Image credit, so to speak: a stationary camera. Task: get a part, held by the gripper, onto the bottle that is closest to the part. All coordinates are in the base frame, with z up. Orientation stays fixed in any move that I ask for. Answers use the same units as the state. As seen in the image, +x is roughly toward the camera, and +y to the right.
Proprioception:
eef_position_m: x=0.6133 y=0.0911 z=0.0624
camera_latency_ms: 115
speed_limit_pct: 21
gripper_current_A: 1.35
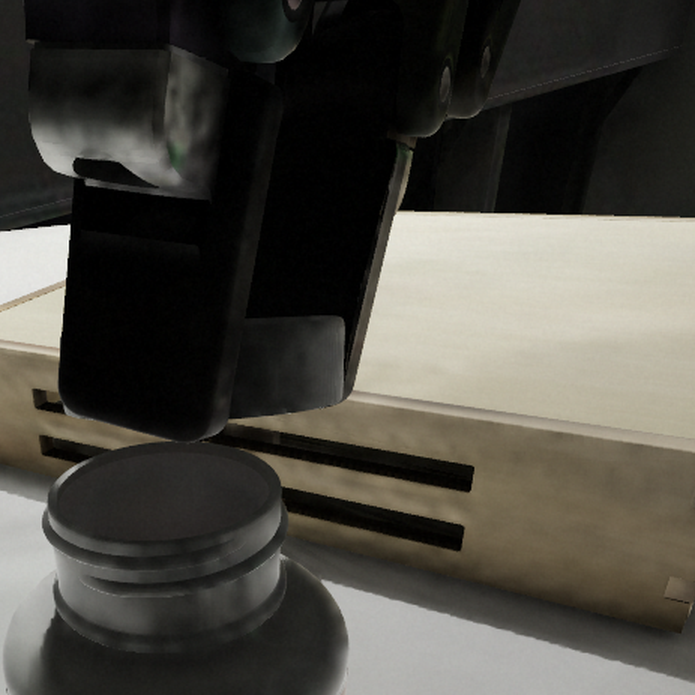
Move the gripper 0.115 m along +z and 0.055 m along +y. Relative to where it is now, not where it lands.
x=0.0000 y=0.0550 z=0.1150
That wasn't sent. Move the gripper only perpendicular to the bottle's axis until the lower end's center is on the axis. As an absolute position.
x=0.6191 y=0.0840 z=0.0624
